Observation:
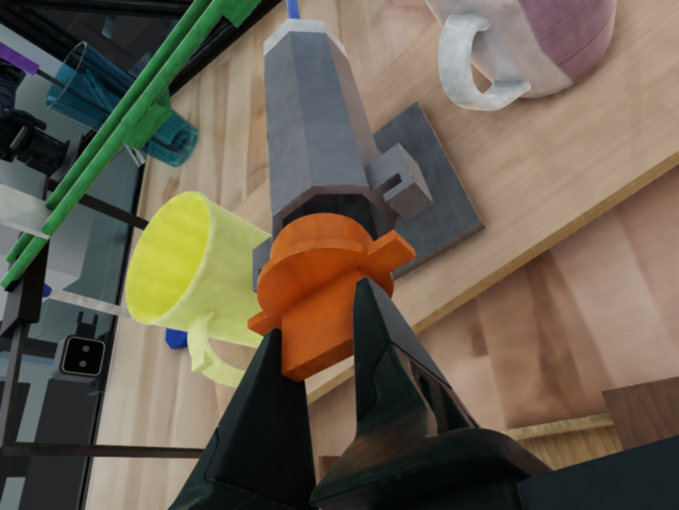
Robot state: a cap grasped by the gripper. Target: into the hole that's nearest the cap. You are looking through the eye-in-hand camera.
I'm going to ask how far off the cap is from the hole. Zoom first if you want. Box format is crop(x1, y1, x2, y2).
crop(180, 80, 470, 370)
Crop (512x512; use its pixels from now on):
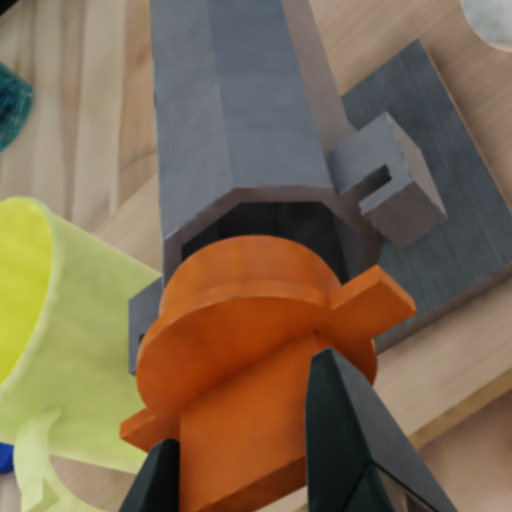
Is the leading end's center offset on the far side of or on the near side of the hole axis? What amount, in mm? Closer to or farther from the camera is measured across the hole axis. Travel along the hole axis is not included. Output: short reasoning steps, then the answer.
Leading end at (252, 299), hole at (272, 271)
Gap along the axis ≈ 9.7 mm
Pushed straight in, it lands at (247, 266)
Its miss has a component of 9.2 px to the near side
Scale that way ≈ 3.2 px/mm
Offset = 9.2 / 3.2 = 2.9 mm
Final answer: near side, 2.9 mm
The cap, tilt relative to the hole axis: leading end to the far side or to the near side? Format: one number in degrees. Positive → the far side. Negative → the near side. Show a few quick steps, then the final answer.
If it were straight, the cap would be seen about 48° from end-on
It's seen about 45° from end-on
Its rear end leans 48 - 45 = 3° to the near side, so its leading end points to the far side
Final answer: 3
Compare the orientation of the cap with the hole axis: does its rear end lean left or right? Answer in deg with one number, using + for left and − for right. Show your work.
Leading end at (252, 299)
30 mm back along its center line: (260, 414)
If it were straight, that would be at (269, 417)
The difference has a component of 8.5 px left
At about 5.42 px/mm, that's 8.5 / 5.42 = 1.6 mm
Its rear end leans asin(1.6 / 30) = 3° that way, so its leading end points right
Final answer: 3
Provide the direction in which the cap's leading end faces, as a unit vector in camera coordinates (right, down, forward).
[-0.08, -0.72, 0.69]
